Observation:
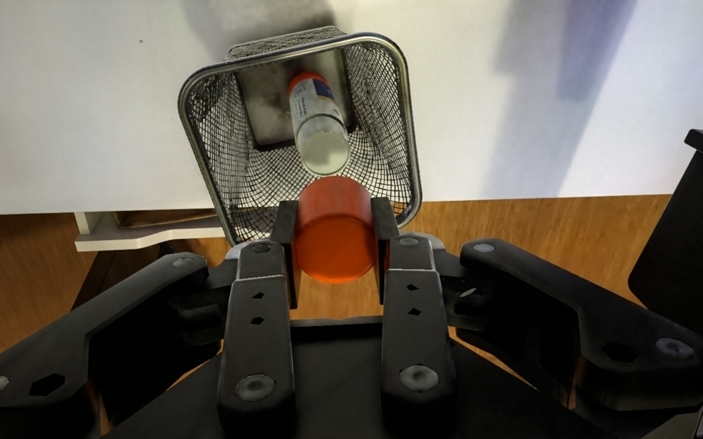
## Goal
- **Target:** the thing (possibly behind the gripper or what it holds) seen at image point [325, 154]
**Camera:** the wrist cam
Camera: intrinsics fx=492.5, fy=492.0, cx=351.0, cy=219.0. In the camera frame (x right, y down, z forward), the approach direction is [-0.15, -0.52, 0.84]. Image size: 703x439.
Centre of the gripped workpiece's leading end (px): x=335, y=209
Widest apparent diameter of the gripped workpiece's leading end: 78 px
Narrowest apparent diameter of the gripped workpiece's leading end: 66 px
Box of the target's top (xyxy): [300, 130, 350, 177]
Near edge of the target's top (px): x=319, y=131
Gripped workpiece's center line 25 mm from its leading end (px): x=336, y=251
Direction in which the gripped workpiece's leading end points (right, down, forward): [-0.05, -0.53, 0.84]
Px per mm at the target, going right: 2.1
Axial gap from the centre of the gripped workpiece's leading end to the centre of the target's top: 6.49 cm
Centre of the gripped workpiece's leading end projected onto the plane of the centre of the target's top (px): x=317, y=139
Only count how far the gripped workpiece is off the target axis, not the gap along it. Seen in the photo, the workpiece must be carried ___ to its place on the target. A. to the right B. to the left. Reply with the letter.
A
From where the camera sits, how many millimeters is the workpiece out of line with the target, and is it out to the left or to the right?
1.8 mm, to the left
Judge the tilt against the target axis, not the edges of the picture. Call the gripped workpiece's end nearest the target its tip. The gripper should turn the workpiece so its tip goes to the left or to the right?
So the tip goes to the left.
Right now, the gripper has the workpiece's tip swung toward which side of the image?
Right
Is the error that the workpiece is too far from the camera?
No
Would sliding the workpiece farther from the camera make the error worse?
No
